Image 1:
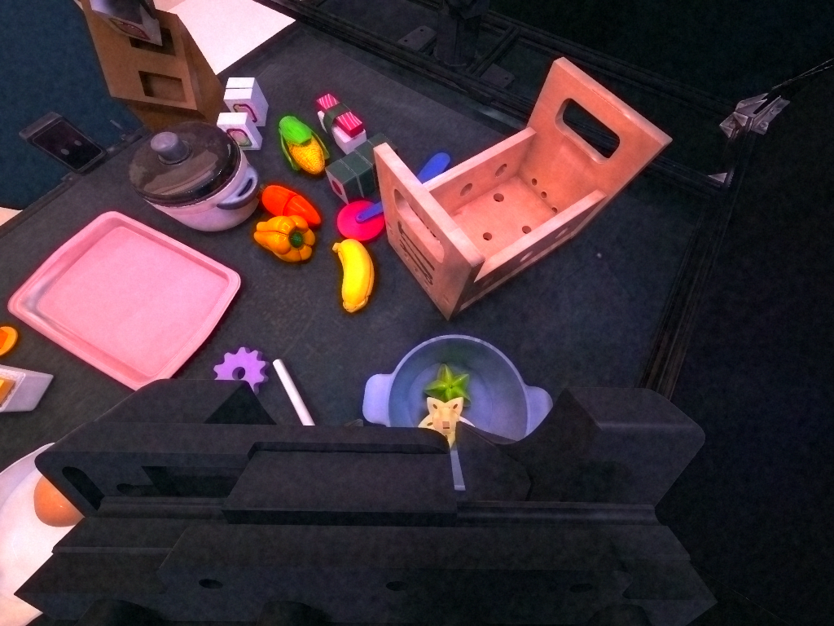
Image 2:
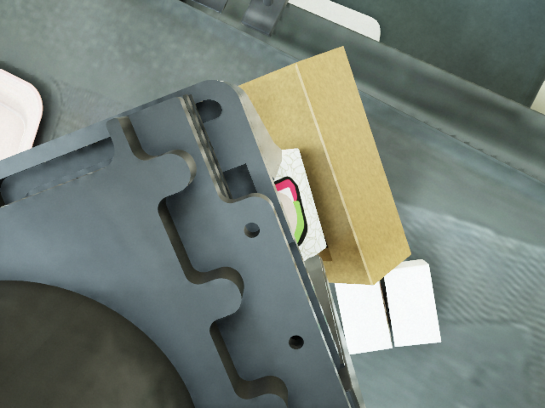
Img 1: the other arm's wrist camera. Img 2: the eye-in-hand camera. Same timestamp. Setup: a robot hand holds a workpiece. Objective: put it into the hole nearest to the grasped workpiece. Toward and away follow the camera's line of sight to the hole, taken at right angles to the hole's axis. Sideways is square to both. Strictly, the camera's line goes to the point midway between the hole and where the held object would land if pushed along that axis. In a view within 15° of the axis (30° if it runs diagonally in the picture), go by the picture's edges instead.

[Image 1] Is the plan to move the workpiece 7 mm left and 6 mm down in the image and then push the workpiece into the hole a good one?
Not yet. That move goes the wrong way. Roll the workpiece 5° counterclockwise, as seen from its rear end. Move the workpiece 7 mm right and 6 mm down in the image. Then slide it straight in.
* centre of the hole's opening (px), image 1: (150,37)
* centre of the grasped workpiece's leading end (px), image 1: (138,27)
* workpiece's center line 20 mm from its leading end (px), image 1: (126,14)
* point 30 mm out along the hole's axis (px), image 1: (134,20)
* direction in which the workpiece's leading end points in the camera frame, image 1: [-0.35, -0.35, 0.87]
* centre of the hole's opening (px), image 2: (294,214)
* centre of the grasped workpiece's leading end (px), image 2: (291,198)
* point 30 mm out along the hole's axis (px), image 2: (234,250)
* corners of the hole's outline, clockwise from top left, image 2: (256,169), (297,161), (333,261), (290,260)
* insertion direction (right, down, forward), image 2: [0.69, -0.39, 0.60]
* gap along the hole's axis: 3 mm
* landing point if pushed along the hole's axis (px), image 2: (297,195)
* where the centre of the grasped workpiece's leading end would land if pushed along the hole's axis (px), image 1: (140,28)
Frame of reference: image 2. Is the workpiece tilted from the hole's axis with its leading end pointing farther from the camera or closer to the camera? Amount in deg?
1° farther
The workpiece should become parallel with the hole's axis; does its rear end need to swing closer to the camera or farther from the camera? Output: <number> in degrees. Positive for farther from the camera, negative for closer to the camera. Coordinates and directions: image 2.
1
